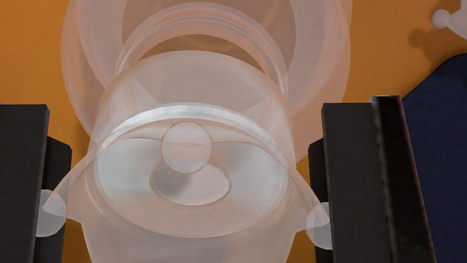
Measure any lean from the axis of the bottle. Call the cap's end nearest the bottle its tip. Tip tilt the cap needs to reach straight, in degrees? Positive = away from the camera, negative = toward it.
+22°

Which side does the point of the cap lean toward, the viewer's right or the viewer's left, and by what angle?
The viewer's left, 3°
